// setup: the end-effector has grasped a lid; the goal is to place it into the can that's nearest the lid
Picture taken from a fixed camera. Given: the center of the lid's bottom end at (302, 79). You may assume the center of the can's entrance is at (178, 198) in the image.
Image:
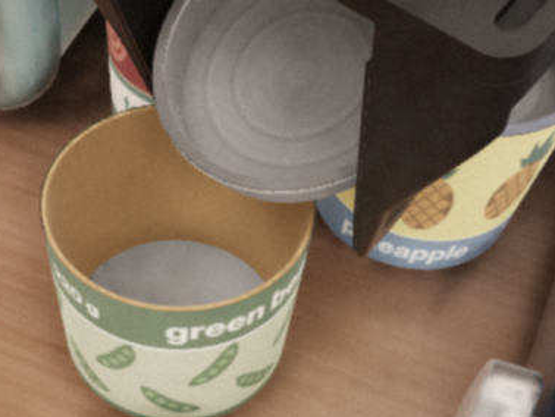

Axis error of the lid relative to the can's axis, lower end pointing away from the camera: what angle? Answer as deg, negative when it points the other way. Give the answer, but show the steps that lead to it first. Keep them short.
If it were straight, the lid would be seen about 53° from end-on
It's seen about 34° from end-on
Its top leans 53 - 34 = 19° nearer to the camera, so its lower end points further from the camera
Final answer: 19
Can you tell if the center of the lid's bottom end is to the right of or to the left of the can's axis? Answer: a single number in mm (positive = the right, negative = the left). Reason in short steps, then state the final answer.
Lower end at (302, 79), can at (178, 198)
Gap along the axis ≈ 14.9 mm
Pushed straight in, it lands at (291, 133)
Its miss has a component of 104.6 px to the right
Scale that way ≈ 4.25 px/mm
Offset = 104.6 / 4.25 = 24.6 mm
Final answer: 24.6
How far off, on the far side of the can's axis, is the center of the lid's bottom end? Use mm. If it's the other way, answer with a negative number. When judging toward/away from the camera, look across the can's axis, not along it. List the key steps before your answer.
Lower end at (302, 79), can at (178, 198)
Gap along the axis ≈ 14.9 mm
Pushed straight in, it lands at (291, 133)
Its miss has a component of 76.3 px further from the camera
Scale that way ≈ 3.09 px/mm
Offset = 76.3 / 3.09 = 24.7 mm
Final answer: 24.7
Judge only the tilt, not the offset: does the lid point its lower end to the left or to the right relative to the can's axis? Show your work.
Lower end at (302, 79)
10 mm back along its center line: (297, 50)
If it were straight, that would be at (310, 37)
The difference has a component of 12.2 px to the left
At about 4.76 px/mm, that's 12.2 / 4.76 = 2.6 mm
Its top leans asin(2.6 / 10) = 15° that way, so its lower end points to the right
Final answer: Right
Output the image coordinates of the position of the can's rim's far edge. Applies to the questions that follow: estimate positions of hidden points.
(193, 107)
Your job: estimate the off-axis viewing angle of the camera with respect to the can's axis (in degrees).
44 degrees
